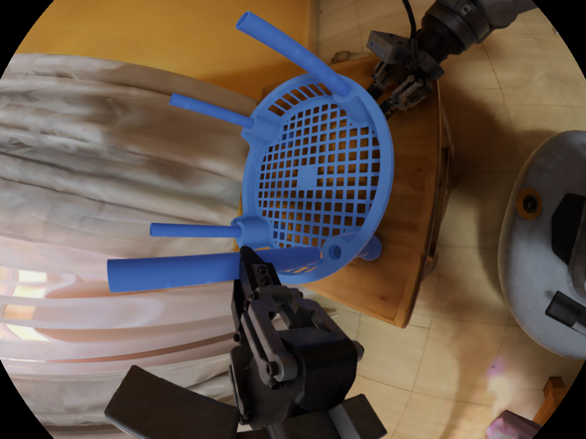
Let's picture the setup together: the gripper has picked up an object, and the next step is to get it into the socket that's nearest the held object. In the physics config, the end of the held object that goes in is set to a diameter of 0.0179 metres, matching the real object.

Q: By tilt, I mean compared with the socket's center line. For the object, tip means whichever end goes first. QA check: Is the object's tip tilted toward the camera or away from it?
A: The tip is tilted 4° toward the camera.
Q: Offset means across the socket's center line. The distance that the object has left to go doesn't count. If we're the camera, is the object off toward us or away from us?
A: toward us
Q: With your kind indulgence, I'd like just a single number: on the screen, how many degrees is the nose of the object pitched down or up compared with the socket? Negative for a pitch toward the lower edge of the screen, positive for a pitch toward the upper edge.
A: +2°
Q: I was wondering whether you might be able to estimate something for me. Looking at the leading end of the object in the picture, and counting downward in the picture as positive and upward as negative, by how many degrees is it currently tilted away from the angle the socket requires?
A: -2°
